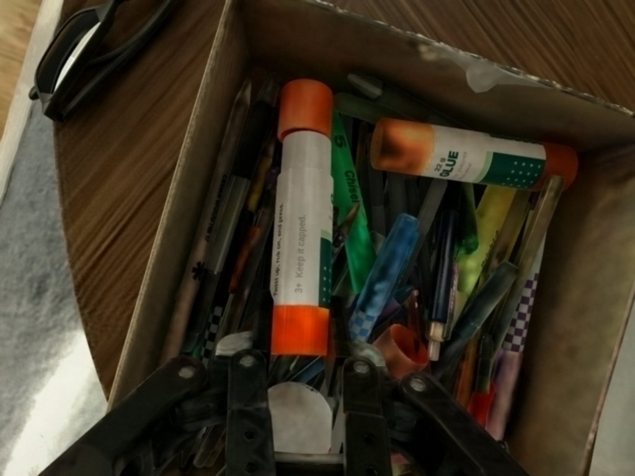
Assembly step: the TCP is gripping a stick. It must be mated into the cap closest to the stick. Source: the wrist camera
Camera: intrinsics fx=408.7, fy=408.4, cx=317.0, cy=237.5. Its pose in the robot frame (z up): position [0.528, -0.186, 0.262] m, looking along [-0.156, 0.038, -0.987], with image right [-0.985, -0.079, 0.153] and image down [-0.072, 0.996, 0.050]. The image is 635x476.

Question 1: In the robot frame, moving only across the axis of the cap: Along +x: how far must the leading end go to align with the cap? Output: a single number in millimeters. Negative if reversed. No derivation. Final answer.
1.5
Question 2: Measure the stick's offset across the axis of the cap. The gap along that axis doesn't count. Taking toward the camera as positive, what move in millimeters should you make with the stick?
-2.6 mm
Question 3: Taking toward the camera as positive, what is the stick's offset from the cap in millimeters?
2.6 mm
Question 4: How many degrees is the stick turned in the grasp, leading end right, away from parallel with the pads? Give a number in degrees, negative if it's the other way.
-2
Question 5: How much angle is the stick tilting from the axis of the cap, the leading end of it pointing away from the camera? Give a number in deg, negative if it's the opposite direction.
7
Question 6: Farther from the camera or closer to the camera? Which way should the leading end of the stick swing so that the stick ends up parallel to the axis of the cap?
closer
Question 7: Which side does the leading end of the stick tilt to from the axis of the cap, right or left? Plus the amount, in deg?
1° left
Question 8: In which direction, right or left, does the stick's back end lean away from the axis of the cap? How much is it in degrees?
1° right
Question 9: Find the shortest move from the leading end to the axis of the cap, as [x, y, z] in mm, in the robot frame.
[1.5, 0.6, -2.7]
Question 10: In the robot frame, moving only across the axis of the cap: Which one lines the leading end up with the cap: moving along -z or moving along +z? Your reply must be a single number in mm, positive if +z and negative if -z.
-2.7
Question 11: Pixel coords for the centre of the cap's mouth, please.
(303,139)
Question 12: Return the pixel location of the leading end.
(307,144)
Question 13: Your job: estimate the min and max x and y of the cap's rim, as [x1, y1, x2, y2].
[279, 127, 328, 148]
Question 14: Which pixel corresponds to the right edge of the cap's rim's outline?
(328,141)
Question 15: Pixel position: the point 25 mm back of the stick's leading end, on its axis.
(305,191)
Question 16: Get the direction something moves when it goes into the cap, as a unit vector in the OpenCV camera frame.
[0.06, -0.98, 0.19]
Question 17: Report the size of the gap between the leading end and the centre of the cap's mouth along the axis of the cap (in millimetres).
3.6
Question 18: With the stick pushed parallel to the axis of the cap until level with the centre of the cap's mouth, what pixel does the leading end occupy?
(307,137)
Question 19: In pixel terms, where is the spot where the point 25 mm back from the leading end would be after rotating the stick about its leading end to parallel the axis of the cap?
(303,193)
